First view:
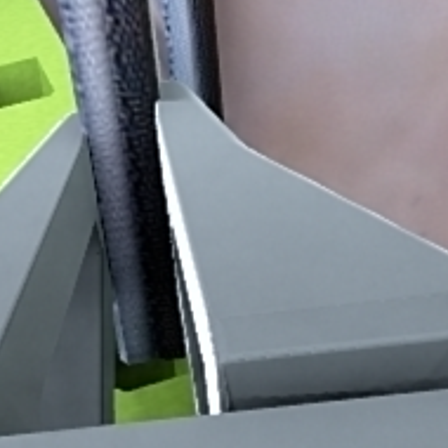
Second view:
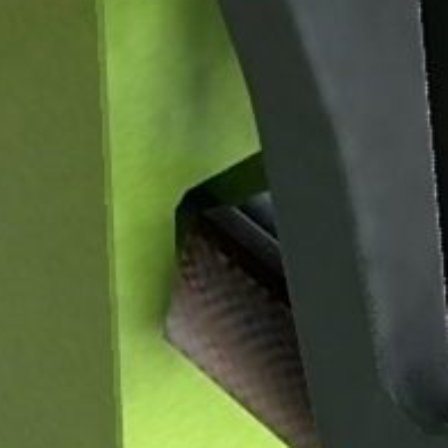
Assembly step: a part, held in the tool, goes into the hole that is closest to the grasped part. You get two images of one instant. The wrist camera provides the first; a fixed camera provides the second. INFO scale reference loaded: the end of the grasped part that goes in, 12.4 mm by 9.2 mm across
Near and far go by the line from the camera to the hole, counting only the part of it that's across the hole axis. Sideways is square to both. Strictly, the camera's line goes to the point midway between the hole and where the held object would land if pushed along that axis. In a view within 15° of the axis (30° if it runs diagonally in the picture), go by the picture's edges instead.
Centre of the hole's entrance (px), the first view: (143, 346)
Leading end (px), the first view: (155, 330)
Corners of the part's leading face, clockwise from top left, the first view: (119, 304), (187, 297), (192, 358), (120, 365)
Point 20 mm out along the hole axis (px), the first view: (126, 225)
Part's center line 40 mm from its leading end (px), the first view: (117, 72)
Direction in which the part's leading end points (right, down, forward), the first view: [0.08, 0.78, 0.62]
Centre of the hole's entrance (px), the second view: (234, 231)
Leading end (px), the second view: (222, 262)
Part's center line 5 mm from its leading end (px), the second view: (265, 298)
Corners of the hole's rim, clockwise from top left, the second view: (174, 197), (294, 131), (291, 263), (177, 329)
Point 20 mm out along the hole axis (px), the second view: (412, 389)
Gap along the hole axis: 1.2 mm
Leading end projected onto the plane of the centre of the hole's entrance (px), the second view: (213, 253)
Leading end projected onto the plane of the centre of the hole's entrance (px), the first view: (155, 336)

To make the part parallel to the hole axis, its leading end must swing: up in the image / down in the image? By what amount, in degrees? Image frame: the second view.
Up, 1°

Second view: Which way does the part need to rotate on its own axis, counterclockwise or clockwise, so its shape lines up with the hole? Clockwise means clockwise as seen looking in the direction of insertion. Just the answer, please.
Counterclockwise

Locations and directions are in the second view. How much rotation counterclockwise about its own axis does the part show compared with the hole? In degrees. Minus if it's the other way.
-16

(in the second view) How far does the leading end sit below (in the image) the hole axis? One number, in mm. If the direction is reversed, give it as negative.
2.4

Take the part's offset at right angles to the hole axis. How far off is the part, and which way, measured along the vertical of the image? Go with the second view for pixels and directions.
2.4 mm toward the bottom

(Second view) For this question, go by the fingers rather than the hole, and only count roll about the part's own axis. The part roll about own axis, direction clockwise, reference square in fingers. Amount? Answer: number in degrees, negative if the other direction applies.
0

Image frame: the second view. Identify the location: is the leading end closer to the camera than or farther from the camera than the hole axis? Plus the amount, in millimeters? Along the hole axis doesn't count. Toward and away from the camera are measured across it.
Closer, 0.2 mm
